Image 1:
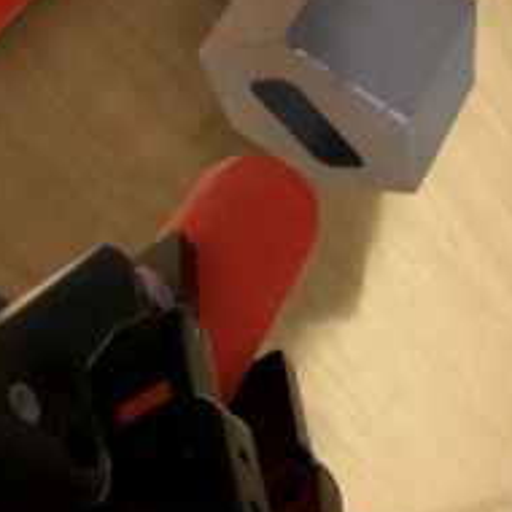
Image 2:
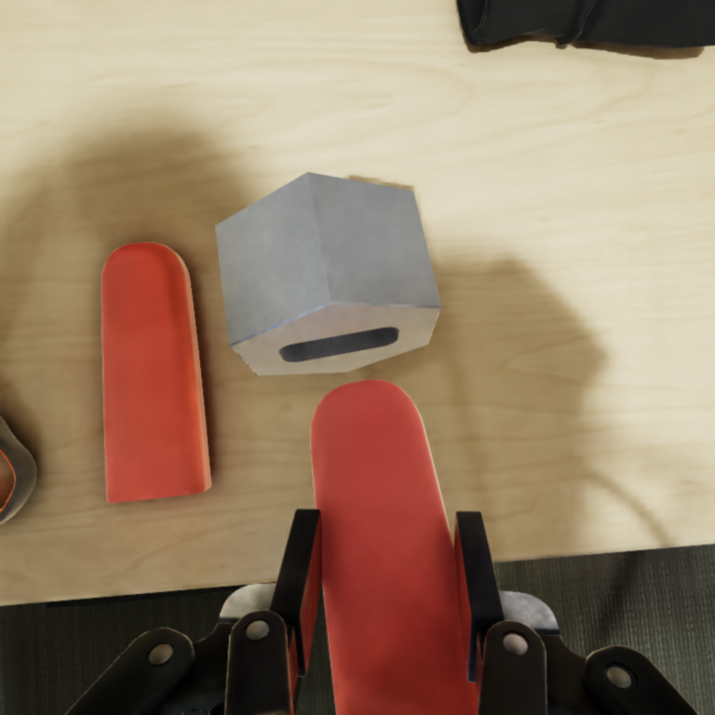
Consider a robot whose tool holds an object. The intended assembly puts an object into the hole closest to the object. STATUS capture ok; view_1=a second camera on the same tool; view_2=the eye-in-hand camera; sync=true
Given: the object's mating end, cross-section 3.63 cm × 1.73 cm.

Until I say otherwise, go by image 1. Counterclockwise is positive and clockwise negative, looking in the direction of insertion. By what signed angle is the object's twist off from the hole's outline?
+10°
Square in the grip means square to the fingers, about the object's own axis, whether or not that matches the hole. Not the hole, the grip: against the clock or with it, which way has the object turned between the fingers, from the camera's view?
against
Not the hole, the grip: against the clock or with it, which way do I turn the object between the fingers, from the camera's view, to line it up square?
with
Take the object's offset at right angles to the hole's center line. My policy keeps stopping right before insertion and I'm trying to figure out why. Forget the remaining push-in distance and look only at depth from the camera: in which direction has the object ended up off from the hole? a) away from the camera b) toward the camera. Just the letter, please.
a
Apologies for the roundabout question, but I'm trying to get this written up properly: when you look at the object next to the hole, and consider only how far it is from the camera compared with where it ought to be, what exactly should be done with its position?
Move it closer to the camera
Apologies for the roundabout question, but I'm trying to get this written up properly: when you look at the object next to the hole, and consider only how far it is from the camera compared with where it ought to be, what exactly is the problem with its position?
It's too far from the camera
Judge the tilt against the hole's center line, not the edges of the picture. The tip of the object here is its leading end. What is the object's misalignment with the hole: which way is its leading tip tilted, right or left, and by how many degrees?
Right, 2 degrees
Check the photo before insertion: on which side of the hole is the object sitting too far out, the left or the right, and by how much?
The right, 1.4 mm
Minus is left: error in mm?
1.4 mm
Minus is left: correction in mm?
-1.4 mm
